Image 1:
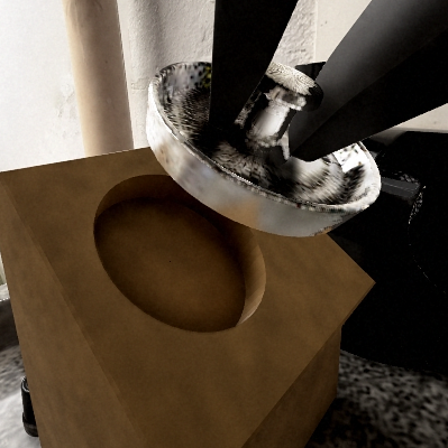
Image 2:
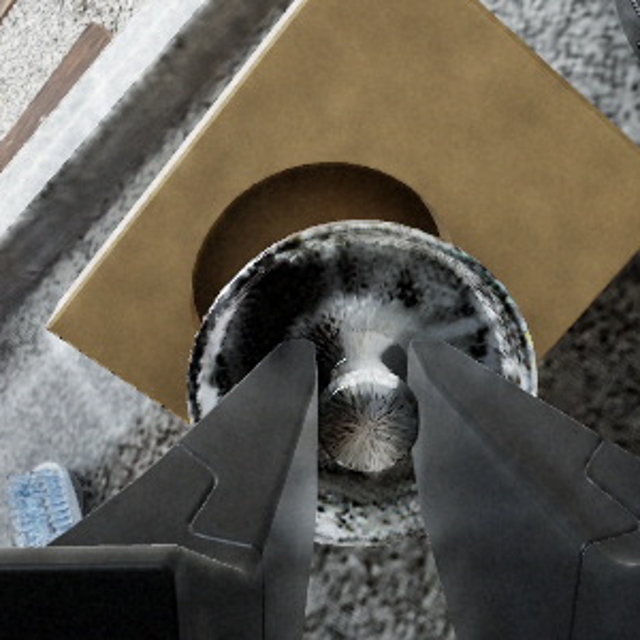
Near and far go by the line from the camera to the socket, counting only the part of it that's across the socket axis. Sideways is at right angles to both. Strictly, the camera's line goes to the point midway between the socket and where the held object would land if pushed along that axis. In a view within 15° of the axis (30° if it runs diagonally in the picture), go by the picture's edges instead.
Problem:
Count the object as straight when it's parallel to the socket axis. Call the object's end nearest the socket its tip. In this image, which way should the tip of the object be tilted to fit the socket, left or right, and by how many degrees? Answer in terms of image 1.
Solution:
Left, 5 degrees
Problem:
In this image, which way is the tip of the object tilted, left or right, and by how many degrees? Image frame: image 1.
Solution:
Right, 5 degrees
